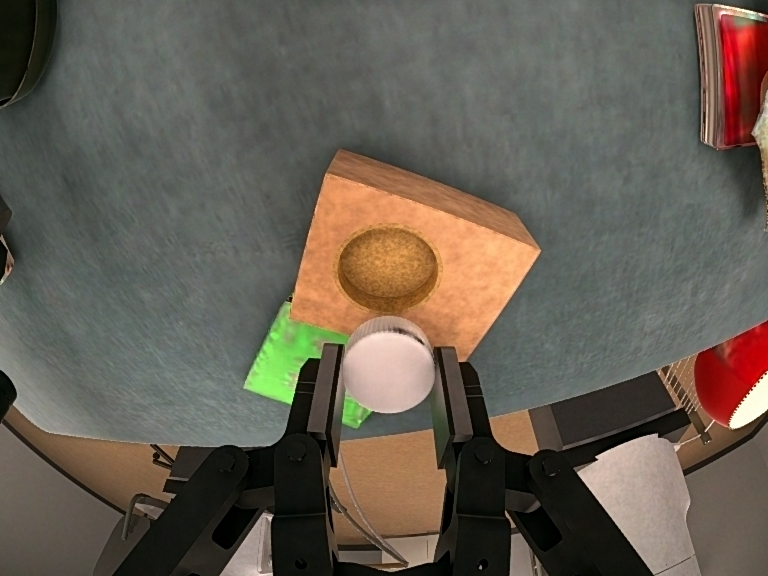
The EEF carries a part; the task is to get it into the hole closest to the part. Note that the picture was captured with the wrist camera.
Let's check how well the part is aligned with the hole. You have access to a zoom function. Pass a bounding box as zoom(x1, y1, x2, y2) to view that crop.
zoom(300, 140, 550, 390)
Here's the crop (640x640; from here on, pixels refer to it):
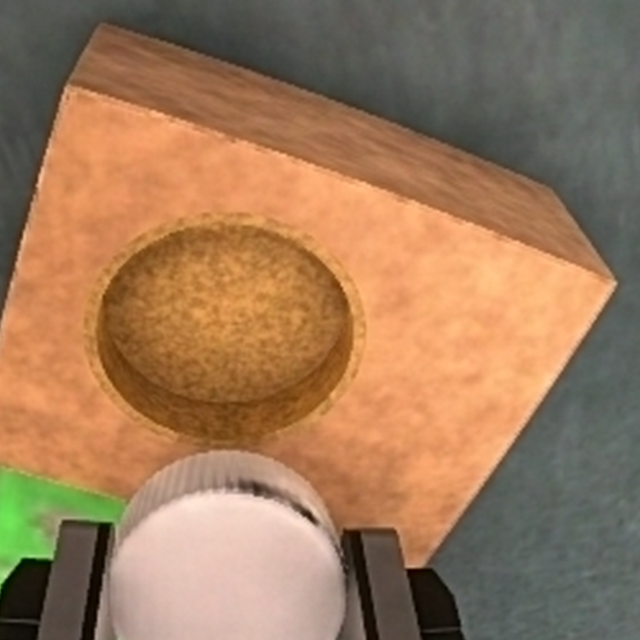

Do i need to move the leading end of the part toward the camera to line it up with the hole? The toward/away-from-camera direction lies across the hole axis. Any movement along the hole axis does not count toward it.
Yes

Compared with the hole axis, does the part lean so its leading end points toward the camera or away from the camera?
Away

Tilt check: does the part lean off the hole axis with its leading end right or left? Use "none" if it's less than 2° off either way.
none
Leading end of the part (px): (226, 550)
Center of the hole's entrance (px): (224, 340)
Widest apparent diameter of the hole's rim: 258 px
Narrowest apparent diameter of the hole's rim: 214 px
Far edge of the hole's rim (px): (224, 439)
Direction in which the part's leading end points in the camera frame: [0.00, -0.26, 0.96]
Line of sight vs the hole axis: 33.8°
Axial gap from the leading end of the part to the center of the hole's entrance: 19.2 mm
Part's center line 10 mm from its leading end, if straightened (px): (225, 603)
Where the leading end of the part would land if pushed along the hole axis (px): (226, 462)
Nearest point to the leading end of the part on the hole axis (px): (224, 424)
